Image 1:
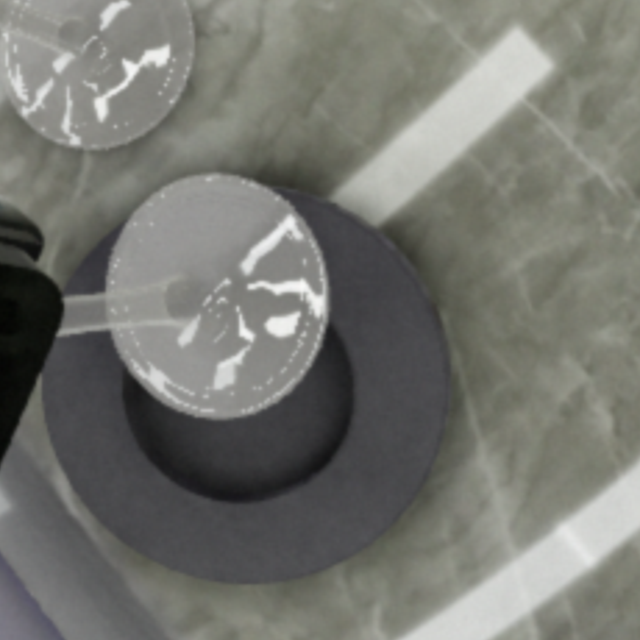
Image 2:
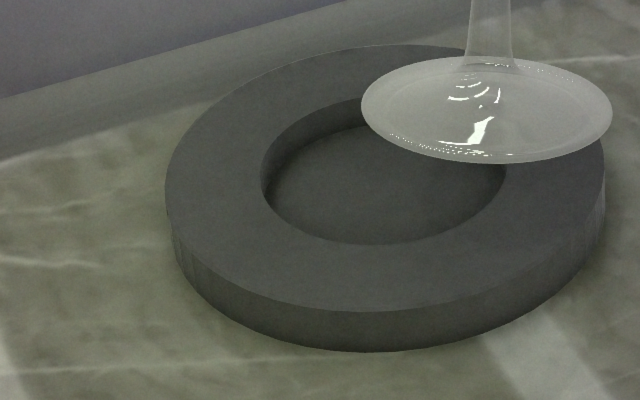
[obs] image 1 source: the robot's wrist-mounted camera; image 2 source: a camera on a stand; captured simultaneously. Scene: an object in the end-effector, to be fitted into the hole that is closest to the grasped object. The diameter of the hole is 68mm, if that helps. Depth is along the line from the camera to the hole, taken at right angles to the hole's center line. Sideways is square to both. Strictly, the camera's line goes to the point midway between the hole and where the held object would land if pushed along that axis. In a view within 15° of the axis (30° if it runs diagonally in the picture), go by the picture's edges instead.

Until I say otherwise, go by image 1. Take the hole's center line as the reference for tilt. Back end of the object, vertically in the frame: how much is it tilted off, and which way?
8°, up

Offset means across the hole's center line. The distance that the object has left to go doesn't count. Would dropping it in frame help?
Yes

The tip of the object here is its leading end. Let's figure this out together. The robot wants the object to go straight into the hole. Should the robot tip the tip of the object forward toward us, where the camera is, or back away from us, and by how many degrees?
Back away from us, 11 degrees.

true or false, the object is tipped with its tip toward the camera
true

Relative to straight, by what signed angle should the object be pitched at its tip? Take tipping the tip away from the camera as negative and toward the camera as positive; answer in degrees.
-11°
